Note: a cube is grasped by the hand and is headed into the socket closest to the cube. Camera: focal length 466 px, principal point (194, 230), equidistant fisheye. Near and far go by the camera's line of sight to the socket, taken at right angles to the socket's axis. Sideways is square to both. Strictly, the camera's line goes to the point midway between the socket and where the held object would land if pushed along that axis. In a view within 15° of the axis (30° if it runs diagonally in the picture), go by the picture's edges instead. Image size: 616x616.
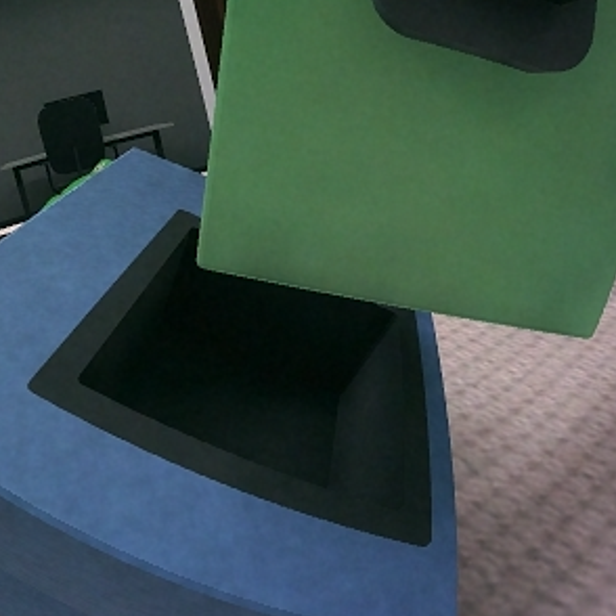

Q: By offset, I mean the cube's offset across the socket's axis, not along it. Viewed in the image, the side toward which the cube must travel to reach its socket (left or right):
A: Left

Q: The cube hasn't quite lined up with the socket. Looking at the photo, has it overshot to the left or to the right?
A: It has overshot to the right.

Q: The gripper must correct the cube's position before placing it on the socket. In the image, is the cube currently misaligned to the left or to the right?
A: To the right

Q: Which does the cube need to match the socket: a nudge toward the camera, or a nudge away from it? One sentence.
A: It needs a nudge toward the camera.

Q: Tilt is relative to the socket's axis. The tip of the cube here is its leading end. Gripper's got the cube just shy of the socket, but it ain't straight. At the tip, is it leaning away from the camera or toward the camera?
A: Toward

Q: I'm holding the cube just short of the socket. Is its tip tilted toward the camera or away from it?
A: Toward the camera.

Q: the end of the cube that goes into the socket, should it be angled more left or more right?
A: left

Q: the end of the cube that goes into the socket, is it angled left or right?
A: right

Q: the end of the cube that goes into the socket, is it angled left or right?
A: right
